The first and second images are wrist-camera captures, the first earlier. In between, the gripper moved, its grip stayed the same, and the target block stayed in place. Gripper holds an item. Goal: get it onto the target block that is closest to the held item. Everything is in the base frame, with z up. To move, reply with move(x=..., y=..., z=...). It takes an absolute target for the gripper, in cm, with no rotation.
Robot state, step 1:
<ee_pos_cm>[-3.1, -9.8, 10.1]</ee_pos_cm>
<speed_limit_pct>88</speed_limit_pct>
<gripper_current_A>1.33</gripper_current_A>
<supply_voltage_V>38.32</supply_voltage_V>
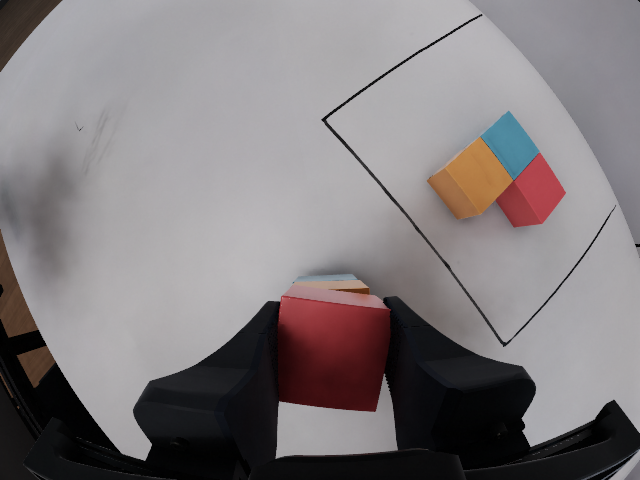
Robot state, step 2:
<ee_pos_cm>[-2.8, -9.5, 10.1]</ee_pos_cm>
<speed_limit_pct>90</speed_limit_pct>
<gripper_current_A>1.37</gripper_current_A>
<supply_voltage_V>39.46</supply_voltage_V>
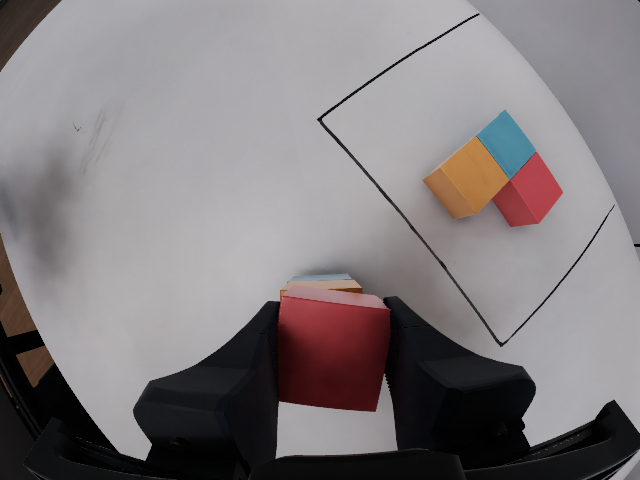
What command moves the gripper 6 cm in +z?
move(x=-2.8, y=-9.5, z=16.1)
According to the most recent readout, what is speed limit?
90%
